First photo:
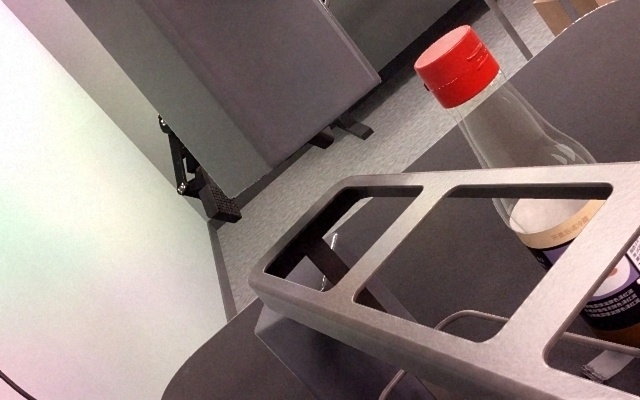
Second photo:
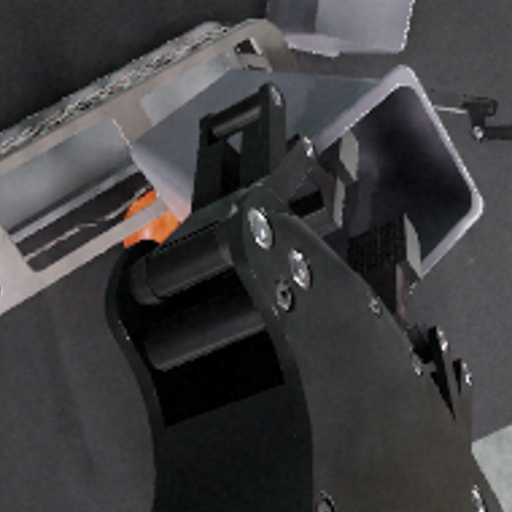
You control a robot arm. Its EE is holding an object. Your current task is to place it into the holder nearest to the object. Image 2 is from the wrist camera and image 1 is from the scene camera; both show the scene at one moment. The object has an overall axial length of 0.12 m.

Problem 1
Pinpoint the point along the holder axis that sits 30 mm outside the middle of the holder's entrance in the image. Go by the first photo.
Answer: [278, 167]

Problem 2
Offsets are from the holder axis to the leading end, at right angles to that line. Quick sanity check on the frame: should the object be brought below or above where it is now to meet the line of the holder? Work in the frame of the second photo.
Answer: Above

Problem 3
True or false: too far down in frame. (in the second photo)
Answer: True

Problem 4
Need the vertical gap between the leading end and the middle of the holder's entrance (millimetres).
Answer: 33.1

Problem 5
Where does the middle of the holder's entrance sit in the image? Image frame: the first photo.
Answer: [336, 232]

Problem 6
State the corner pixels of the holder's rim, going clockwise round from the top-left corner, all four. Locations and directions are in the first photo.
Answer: [342, 186], [428, 185], [329, 295], [260, 272]

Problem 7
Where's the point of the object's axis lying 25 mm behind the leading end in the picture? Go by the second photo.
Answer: [233, 153]

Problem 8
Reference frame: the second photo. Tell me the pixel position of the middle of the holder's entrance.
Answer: [220, 107]

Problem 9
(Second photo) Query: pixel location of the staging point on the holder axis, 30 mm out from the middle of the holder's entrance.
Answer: [231, 114]

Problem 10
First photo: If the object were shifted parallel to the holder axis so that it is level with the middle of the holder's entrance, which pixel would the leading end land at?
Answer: [367, 221]

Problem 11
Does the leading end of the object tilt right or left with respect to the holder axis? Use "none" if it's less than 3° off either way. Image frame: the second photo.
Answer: Left

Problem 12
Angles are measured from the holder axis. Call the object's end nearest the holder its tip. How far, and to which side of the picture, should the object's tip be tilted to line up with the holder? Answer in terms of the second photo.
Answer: 11° to the right

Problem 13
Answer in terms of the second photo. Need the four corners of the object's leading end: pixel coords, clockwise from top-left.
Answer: [123, 147], [238, 62], [289, 141], [184, 228]

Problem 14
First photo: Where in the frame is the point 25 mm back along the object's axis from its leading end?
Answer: [249, 80]

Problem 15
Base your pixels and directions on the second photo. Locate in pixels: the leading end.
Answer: [211, 144]

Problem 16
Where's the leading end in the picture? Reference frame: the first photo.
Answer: [301, 144]

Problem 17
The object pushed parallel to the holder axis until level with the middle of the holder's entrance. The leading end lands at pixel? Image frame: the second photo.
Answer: [202, 133]

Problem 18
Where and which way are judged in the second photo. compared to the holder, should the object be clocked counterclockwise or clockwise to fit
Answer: clockwise

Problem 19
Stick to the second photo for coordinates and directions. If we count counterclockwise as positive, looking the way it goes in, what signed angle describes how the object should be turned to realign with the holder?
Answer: -5°

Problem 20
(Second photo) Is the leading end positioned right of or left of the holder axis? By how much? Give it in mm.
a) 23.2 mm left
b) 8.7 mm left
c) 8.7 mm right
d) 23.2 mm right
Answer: b

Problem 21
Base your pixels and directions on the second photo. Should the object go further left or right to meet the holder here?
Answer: right

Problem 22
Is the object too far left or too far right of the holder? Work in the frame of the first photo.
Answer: right

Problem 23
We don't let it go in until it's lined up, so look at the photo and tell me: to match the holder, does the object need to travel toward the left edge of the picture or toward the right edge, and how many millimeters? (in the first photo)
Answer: Toward the left edge, 9.9 mm
